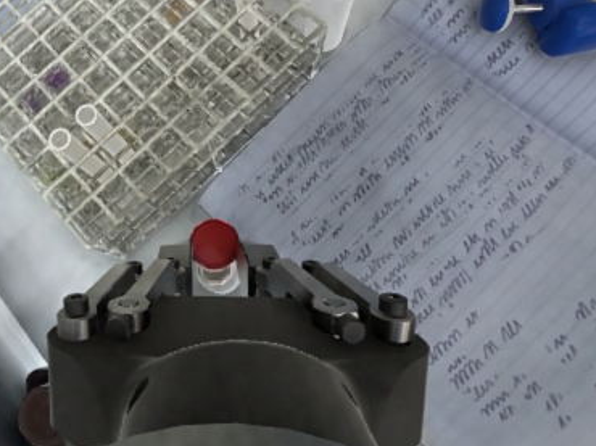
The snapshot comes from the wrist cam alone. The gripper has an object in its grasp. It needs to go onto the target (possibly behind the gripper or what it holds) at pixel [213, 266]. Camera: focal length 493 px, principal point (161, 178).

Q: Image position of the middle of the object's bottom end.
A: (213, 247)
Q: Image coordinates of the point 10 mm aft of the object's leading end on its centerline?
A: (214, 244)
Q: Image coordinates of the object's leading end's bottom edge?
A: (214, 271)
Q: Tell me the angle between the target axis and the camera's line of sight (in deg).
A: 6.7
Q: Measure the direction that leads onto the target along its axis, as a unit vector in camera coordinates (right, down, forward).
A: [0.19, 0.25, 0.95]
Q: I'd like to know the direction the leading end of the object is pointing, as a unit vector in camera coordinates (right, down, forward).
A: [0.08, 0.26, 0.96]
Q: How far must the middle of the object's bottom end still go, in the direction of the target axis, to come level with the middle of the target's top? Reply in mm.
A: Hard to tell when looking along the axis: about 16 to 43 mm. A side view would settle it.
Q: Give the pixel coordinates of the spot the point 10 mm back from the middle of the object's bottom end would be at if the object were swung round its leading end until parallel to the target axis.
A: (211, 244)
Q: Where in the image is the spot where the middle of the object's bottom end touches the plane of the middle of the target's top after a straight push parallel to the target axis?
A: (217, 251)
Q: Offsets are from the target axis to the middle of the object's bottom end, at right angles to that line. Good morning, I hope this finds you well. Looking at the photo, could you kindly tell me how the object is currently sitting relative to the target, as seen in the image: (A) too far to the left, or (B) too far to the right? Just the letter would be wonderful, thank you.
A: B
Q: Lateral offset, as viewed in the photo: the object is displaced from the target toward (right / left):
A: Right
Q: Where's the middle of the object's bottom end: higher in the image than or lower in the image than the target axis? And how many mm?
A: 7 mm higher
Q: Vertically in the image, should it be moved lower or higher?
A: Lower
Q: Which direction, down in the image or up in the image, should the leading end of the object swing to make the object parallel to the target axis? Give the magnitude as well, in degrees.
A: 0.6° up
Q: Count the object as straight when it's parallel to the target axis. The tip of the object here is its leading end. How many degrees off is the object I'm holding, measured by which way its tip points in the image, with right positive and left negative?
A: -6.3°
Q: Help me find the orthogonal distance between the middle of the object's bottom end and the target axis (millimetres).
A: 8
